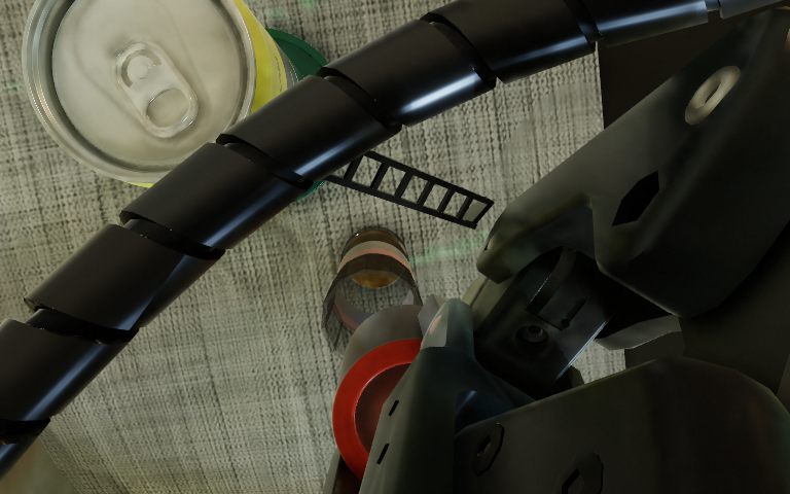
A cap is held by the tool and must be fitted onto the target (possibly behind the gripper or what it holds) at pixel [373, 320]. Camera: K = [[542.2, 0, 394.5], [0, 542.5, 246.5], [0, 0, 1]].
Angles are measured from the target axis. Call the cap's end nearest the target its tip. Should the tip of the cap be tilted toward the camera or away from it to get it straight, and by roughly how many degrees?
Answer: Toward the camera, 4°
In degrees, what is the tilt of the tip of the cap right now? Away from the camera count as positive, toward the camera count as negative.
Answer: +4°
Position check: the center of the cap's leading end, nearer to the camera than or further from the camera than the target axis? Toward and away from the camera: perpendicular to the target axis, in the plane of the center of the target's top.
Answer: further
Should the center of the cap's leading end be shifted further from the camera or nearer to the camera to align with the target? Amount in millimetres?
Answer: nearer, 12 mm
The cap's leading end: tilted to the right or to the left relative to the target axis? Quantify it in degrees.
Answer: right, 1 degree
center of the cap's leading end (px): [408, 368]
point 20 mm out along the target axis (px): [372, 339]
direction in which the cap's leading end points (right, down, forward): [0.00, -0.07, 1.00]
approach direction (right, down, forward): [-0.02, -0.13, 0.99]
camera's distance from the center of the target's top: 17.2 cm
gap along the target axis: 13 mm
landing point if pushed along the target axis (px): [406, 354]
